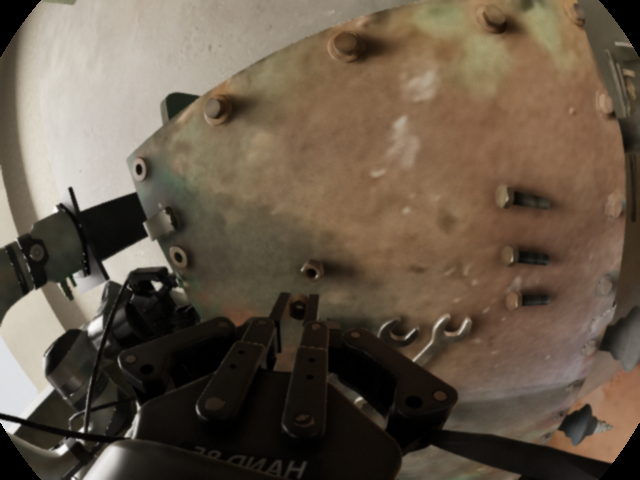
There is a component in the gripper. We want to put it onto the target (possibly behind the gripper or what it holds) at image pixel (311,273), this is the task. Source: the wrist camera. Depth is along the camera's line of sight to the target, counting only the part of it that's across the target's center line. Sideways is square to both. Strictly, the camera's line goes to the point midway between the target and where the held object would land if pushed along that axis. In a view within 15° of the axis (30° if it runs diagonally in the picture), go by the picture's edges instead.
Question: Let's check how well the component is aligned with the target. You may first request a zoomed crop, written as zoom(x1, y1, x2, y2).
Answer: zoom(260, 220, 360, 320)
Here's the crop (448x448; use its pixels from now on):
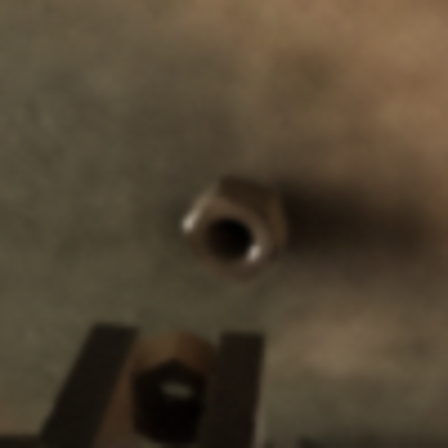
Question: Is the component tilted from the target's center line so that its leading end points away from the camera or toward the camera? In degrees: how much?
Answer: Away, 4°
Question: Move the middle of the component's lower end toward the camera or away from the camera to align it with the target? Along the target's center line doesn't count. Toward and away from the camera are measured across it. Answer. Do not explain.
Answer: Toward
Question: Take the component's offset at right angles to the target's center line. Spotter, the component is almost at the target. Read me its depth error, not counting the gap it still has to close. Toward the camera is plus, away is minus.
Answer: -7.9 mm
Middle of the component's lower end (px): (181, 373)
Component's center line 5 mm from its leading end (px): (177, 393)
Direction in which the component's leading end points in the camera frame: [0.06, -0.35, 0.93]
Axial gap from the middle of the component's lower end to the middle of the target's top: 26.0 mm
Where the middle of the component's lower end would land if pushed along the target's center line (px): (223, 282)
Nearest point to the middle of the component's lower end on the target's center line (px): (188, 328)
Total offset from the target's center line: 8.1 mm
